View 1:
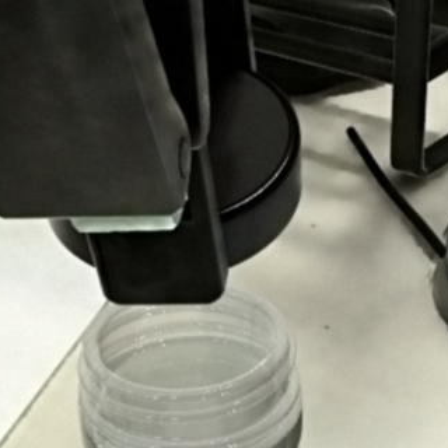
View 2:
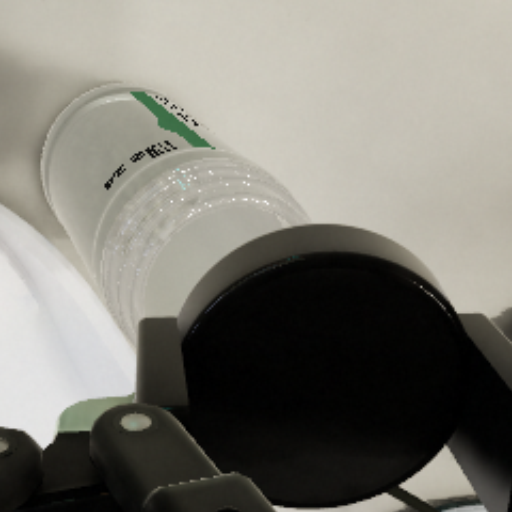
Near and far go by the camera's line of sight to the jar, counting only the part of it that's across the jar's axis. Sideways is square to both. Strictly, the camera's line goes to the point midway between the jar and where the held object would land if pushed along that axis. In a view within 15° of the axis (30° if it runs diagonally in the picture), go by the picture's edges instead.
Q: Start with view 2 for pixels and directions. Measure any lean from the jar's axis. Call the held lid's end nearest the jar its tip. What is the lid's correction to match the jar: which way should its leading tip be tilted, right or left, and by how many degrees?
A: Left, 13 degrees
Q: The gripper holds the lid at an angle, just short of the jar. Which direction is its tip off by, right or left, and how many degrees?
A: Right, 13 degrees
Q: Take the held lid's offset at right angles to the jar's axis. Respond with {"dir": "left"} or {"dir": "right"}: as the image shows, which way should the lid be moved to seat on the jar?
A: {"dir": "left"}
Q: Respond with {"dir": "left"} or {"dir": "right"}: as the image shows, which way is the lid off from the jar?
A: {"dir": "right"}
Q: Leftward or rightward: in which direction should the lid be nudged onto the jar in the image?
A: Leftward
